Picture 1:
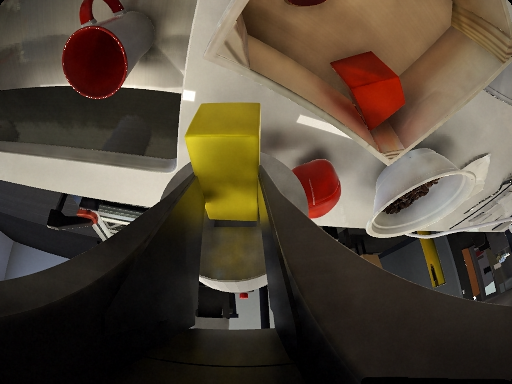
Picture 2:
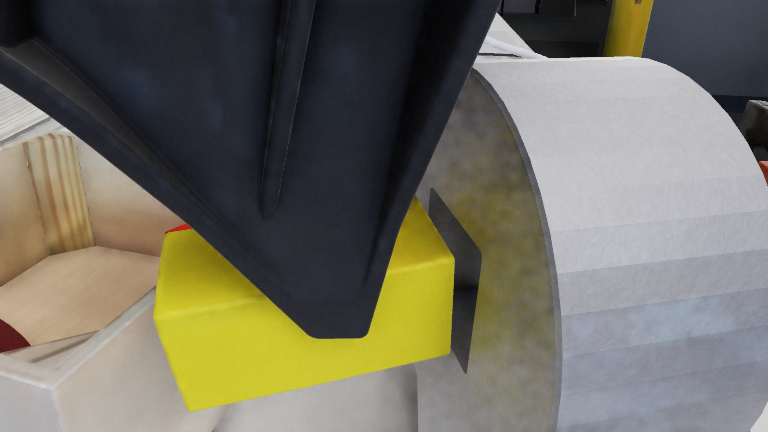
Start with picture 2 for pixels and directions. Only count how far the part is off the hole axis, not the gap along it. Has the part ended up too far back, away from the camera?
Yes
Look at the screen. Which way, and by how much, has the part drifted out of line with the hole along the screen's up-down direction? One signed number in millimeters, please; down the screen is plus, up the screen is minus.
-2 mm
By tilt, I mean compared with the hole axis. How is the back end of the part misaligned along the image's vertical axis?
Tilted down
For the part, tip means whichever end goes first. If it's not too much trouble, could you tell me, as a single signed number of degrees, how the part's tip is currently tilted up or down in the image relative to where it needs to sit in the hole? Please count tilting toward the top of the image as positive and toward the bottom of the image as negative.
+4°
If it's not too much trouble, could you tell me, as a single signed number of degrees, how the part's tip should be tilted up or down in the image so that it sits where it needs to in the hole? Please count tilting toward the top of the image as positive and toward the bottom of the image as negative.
-4°
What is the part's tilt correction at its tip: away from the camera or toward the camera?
The tip needs 2° away from the camera.
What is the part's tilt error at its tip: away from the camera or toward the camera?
The tip is off by 2° toward the camera.
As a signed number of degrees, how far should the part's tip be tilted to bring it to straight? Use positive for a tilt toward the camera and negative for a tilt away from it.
-2°
